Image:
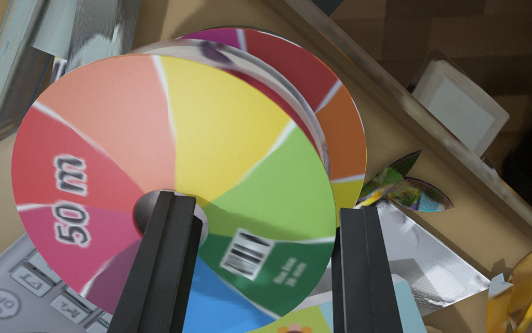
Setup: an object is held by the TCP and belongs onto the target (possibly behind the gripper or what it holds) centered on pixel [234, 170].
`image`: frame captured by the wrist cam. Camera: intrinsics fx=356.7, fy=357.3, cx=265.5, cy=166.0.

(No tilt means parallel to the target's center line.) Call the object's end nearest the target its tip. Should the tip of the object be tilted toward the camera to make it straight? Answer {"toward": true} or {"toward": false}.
{"toward": false}

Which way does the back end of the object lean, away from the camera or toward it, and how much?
Away from the camera, 5 degrees.

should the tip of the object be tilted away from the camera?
yes

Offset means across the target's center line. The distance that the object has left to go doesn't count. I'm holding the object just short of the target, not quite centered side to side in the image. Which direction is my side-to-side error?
Leftward.

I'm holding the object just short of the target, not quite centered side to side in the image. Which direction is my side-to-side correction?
Rightward.

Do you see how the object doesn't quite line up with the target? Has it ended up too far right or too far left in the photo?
It's ended up too far left.

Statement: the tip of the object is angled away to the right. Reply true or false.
true

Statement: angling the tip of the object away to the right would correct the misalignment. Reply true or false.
false

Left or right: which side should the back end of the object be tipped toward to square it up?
Right
